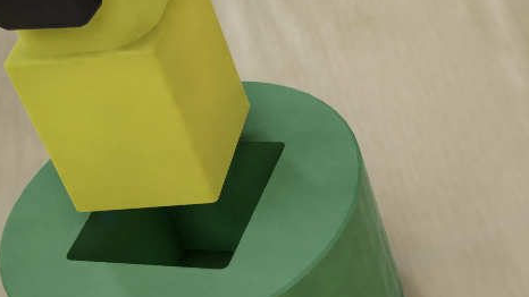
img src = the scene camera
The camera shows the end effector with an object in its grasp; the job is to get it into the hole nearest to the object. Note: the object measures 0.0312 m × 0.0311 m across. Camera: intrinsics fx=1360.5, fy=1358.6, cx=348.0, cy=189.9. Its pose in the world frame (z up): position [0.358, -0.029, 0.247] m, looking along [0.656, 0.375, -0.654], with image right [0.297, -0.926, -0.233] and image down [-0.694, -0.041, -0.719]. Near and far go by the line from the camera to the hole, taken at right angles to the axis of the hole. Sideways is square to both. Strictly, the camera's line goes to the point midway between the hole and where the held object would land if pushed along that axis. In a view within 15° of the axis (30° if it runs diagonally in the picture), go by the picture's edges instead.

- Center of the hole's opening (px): (177, 199)
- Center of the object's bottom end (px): (165, 157)
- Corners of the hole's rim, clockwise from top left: (134, 138), (286, 142), (226, 269), (63, 259)
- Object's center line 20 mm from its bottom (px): (133, 82)
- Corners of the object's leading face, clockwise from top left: (119, 116), (251, 104), (217, 203), (75, 213)
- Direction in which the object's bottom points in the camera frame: [0.24, 0.74, 0.63]
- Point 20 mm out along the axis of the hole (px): (145, 127)
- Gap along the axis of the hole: 5.5 mm
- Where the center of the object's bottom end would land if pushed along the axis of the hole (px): (174, 176)
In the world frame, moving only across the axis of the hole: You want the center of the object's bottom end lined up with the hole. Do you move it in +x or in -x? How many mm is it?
-x, 6.7 mm
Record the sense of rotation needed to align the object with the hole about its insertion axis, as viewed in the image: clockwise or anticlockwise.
clockwise
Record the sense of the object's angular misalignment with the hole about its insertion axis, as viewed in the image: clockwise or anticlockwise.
anticlockwise
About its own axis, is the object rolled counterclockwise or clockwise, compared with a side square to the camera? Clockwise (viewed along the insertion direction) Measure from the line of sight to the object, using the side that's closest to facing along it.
Clockwise
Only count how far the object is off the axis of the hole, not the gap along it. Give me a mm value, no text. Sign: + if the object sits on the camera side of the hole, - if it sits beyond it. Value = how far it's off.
-7.6
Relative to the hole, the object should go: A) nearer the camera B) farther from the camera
A
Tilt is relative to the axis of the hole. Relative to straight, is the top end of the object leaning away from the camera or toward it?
It leans 2 degrees away from the camera.
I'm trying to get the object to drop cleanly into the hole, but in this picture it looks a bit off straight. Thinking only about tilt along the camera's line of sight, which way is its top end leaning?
Away from the camera
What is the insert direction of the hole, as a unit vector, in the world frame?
[0.00, 0.00, -1.00]
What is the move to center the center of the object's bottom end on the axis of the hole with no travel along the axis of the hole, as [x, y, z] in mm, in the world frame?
[-6.7, -3.7, 0.0]
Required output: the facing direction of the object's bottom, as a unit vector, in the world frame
[-0.02, -0.02, -1.00]
